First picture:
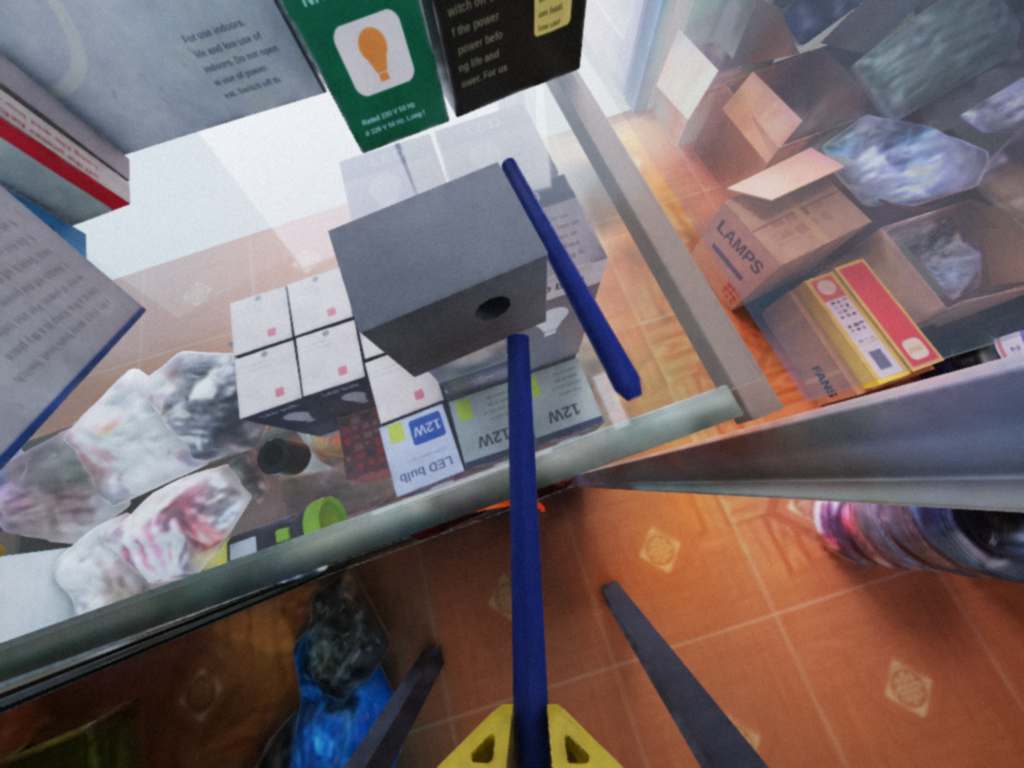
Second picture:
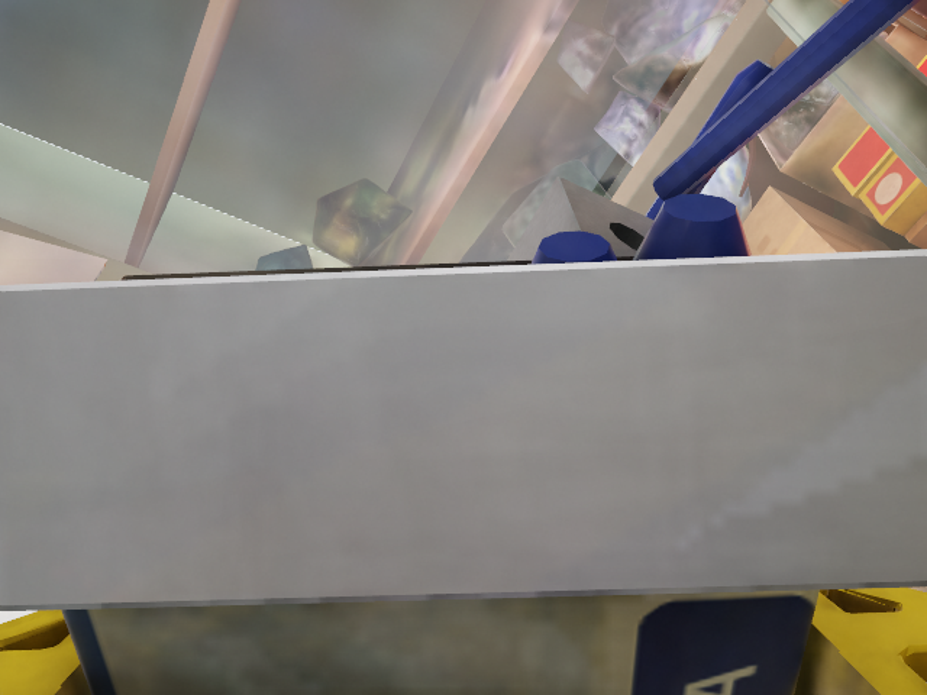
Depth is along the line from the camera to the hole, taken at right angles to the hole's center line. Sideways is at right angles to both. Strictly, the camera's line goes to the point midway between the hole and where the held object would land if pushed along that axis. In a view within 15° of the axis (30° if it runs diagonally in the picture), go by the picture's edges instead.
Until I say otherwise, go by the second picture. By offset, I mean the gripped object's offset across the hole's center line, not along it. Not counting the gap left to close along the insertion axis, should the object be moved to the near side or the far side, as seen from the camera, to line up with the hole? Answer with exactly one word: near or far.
near

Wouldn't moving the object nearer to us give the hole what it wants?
Yes

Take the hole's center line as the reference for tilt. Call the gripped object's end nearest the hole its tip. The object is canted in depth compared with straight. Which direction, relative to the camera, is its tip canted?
Away from the camera

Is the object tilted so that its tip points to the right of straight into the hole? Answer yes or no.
no

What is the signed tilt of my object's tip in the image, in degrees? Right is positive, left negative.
-13°
